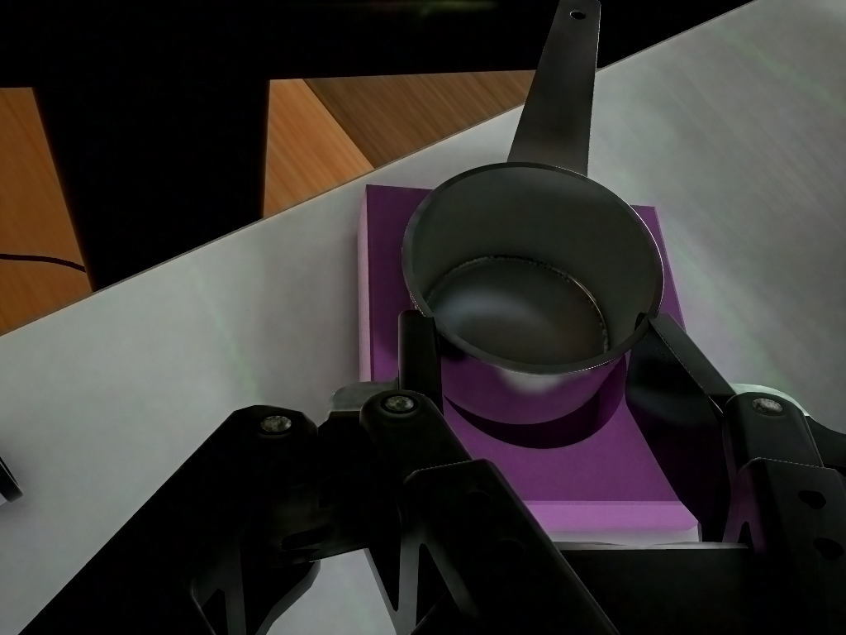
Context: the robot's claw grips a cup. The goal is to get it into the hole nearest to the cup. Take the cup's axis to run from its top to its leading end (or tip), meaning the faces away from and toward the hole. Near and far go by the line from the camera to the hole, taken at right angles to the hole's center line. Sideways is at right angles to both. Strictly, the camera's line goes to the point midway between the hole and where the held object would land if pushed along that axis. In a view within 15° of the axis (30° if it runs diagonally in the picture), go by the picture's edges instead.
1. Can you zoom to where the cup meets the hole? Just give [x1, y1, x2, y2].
[300, 90, 780, 570]
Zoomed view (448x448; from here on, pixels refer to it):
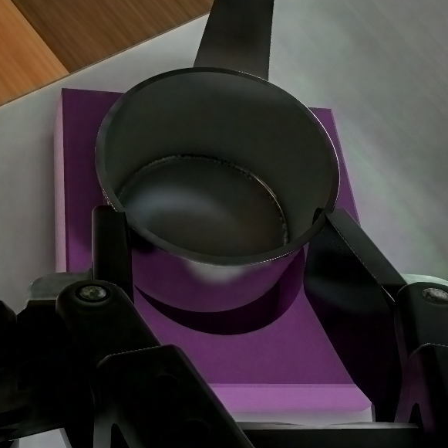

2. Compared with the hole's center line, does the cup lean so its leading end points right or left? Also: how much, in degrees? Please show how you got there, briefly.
Leading end at (197, 229)
30 mm back along its center line: (217, 159)
If it were straight, that would be at (234, 165)
The difference has a component of 17.9 px left
At about 4.48 px/mm, that's 17.9 / 4.48 = 4.0 mm
Its top leans asin(4.0 / 30) = 8° that way, so its leading end points right
Final answer: 8° right

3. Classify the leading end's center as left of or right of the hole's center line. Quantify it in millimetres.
5.1 mm left

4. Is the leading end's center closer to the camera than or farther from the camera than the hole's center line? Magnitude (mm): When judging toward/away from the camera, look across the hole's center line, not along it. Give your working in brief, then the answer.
Leading end at (197, 229), hole at (212, 242)
Gap along the axis ≈ 8.1 mm
Pushed straight in, it lands at (189, 244)
Its miss has a component of 13.4 px closer to the camera
Scale that way ≈ 3.13 px/mm
Offset = 13.4 / 3.13 = 4.3 mm
Final answer: 4.3 mm closer
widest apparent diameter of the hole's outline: 196 px
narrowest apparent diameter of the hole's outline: 163 px
